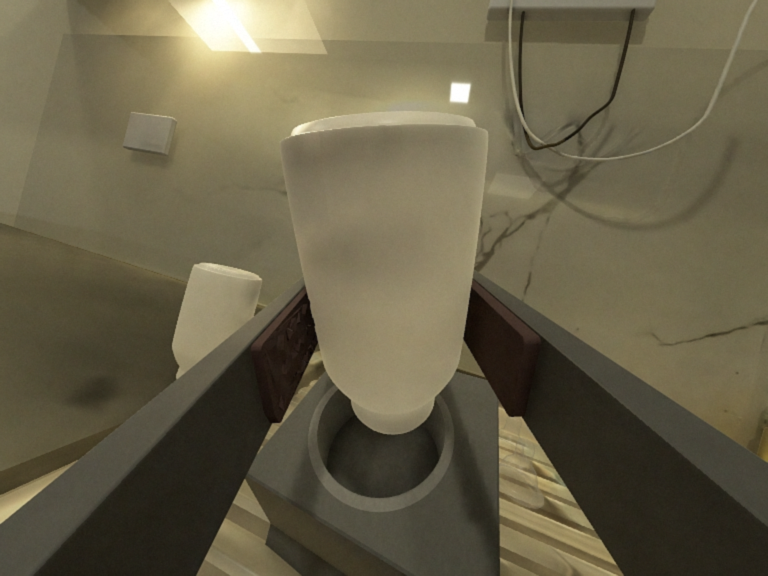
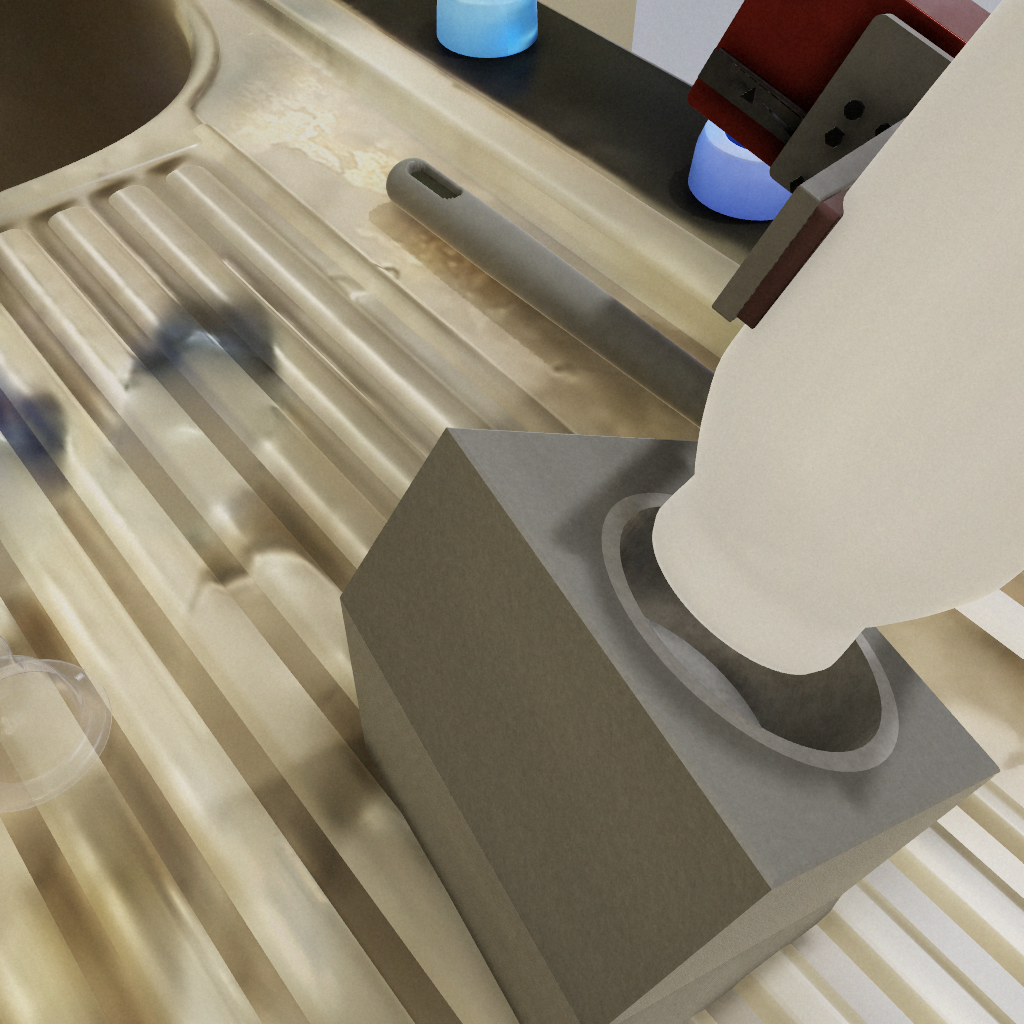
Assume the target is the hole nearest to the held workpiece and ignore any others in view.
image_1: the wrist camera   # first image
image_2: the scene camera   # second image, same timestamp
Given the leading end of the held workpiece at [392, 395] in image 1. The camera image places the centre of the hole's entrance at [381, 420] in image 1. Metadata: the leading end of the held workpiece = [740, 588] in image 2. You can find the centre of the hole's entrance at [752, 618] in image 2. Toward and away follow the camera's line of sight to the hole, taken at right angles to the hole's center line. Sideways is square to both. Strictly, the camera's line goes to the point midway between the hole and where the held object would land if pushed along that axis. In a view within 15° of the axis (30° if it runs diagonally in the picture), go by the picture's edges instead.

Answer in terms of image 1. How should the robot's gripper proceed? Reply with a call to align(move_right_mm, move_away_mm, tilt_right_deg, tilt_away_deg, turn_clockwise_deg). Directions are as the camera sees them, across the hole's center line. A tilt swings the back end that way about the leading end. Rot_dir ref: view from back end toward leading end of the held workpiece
align(-5.4, -7.2, 1, -1, 0)
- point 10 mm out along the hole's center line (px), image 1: [380, 405]
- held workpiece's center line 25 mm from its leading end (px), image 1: [390, 352]
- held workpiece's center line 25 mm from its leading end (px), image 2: [843, 481]
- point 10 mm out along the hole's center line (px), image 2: [789, 580]
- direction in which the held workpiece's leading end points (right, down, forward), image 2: [-0.51, 0.69, 0.52]
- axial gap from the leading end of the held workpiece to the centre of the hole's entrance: 6.5 mm
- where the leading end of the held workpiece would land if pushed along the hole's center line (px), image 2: [716, 614]
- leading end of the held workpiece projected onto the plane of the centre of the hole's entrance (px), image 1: [392, 404]
